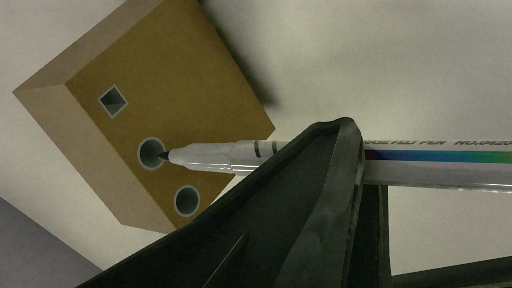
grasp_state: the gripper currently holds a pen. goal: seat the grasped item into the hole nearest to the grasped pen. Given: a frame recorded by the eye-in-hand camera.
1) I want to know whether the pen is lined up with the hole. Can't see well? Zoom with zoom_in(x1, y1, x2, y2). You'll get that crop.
zoom_in(110, 100, 230, 220)
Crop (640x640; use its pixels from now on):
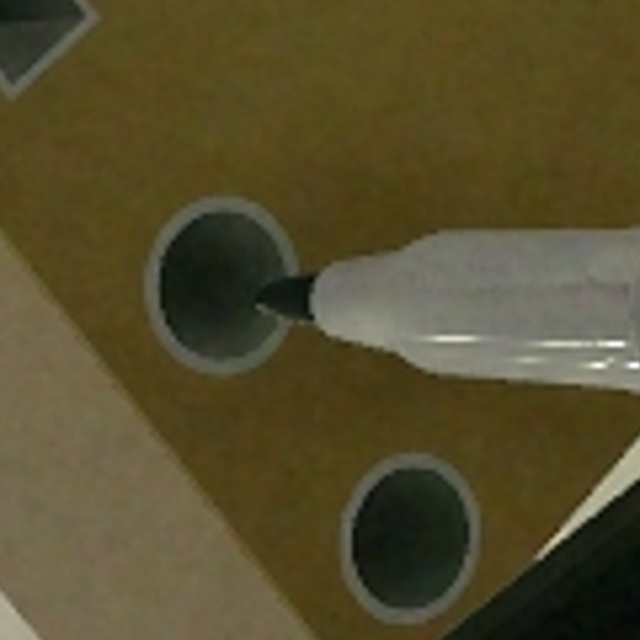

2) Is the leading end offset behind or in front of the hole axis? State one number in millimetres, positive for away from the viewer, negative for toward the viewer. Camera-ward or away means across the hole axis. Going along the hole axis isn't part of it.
0.2

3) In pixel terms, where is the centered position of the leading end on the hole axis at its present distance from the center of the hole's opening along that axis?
(261, 286)

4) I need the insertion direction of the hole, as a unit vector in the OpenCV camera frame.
[-0.67, -0.01, 0.75]

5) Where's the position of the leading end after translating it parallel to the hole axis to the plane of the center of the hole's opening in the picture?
(226, 295)

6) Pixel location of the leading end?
(264, 297)

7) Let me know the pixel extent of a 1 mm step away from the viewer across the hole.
14.0

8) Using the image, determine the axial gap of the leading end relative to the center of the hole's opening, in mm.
4.2 mm

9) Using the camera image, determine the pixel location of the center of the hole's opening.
(223, 285)

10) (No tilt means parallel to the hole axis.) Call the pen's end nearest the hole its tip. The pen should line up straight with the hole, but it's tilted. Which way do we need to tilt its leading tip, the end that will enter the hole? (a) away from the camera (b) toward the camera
a

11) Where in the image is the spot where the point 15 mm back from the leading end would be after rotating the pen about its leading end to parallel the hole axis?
(408, 303)

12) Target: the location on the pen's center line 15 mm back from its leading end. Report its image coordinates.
(429, 302)
